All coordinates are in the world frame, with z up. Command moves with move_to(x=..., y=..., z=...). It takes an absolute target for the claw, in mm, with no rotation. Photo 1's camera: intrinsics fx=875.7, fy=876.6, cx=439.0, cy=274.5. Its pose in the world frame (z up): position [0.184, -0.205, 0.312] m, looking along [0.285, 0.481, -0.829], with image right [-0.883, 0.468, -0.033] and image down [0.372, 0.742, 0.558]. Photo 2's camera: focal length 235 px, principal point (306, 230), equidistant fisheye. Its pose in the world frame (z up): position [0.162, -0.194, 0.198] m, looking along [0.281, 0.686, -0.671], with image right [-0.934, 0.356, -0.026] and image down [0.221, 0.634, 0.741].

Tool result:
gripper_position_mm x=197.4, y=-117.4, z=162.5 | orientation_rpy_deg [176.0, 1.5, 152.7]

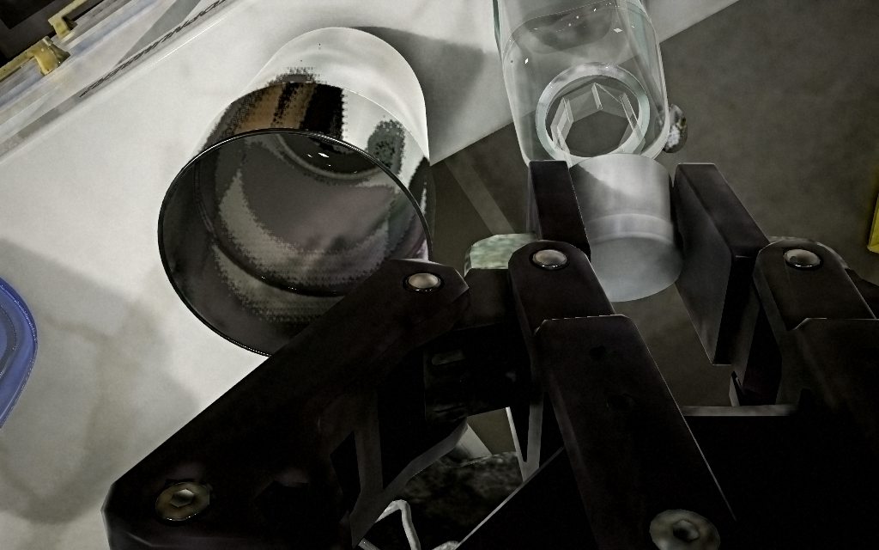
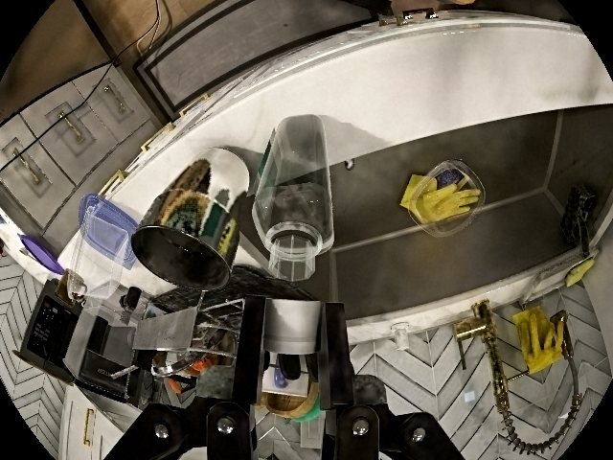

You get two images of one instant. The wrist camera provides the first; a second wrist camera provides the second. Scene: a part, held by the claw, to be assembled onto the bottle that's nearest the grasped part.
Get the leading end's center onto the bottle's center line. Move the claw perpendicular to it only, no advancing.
move_to(x=196.5, y=-122.1, z=162.5)
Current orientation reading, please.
[176.0, 1.5, 152.7]
